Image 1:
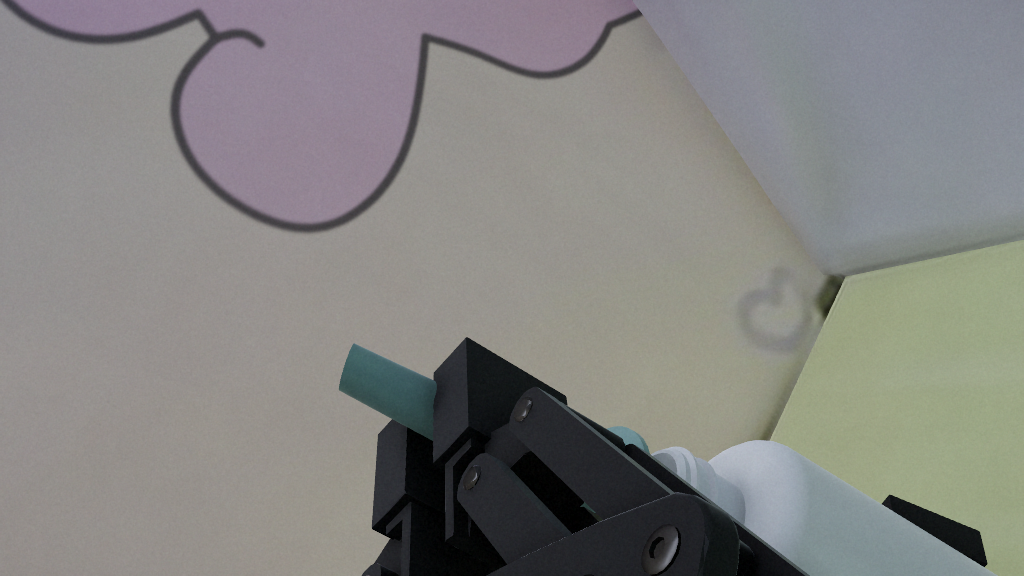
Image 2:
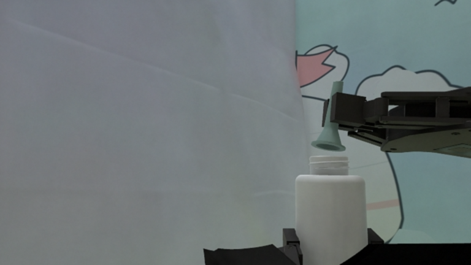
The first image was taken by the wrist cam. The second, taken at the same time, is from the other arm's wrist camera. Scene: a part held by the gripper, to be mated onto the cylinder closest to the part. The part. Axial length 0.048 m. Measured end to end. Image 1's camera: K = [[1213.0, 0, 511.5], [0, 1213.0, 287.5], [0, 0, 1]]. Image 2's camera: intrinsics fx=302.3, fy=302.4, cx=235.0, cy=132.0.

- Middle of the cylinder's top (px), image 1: (634, 513)
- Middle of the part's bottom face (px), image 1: (602, 494)
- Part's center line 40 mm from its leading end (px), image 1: (385, 386)
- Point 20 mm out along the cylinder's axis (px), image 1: (526, 449)
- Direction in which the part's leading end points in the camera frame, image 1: [0.78, 0.45, 0.43]
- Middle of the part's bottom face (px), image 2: (327, 147)
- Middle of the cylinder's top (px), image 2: (328, 156)
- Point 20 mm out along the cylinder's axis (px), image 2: (327, 125)
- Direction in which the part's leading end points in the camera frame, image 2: [-0.22, 0.95, -0.21]
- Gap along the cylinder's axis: 6 mm
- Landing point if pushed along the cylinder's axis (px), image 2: (328, 156)
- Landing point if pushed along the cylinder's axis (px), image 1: (633, 513)
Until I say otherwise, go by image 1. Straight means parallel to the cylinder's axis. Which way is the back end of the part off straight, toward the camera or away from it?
Toward the camera, by 13°.
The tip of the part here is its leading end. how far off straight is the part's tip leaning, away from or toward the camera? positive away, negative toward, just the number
+13°
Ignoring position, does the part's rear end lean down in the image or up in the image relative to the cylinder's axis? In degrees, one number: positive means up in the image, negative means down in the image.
-4
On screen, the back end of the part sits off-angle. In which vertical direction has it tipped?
Down
